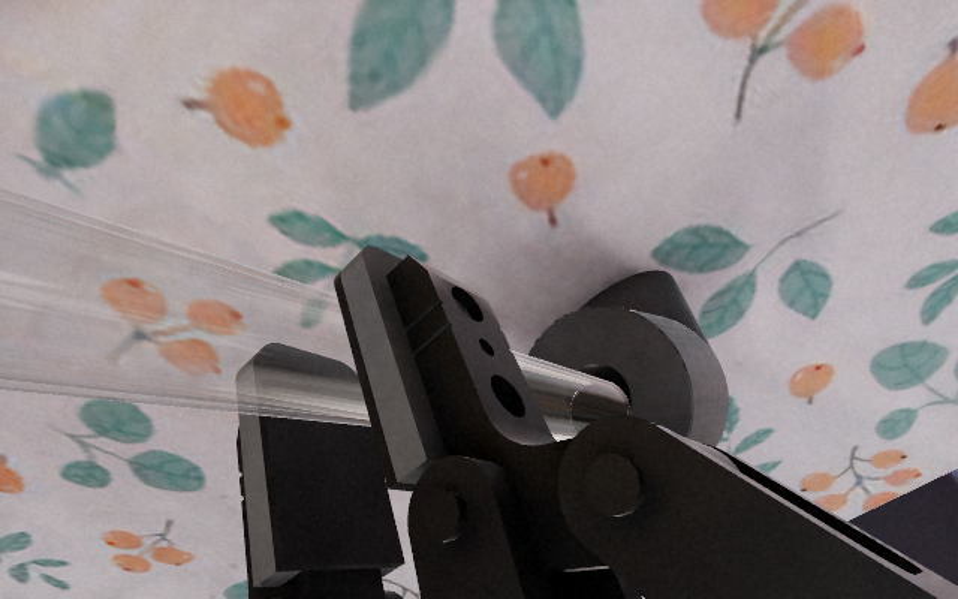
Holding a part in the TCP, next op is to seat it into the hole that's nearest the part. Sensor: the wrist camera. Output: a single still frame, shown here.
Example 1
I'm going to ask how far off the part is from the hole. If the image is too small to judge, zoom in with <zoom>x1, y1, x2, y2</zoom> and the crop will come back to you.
<zoom>530, 280, 740, 490</zoom>
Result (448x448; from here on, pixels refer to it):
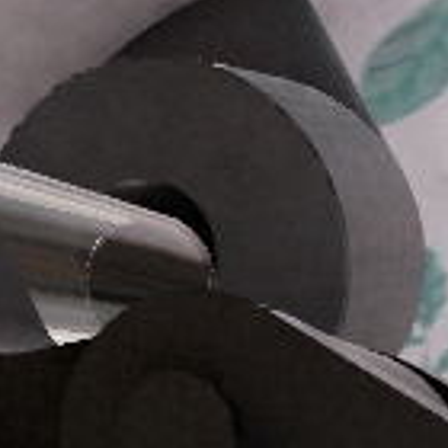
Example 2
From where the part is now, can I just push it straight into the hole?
No. Swing the part's rear end 7.8° down in the image and 2.1° farther from the camera, pivoting on its leading end. Move the part 4.3 mm up in the image and 4.0 mm farther from the camera. Then guide it straight in.
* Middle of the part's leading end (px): (147, 285)
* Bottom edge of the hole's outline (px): (154, 332)
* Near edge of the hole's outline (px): (215, 247)
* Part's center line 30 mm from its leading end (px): (38, 263)
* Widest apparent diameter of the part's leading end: 147 px
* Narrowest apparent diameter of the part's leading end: 134 px
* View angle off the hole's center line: 26.0°
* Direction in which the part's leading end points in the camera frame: [0.58, 0.24, 0.78]
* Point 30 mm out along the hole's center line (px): (36, 262)
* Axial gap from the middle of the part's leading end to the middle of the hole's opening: 8.5 mm
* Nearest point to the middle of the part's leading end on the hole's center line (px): (116, 256)
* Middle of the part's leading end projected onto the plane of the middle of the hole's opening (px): (174, 282)
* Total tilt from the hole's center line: 8.1°
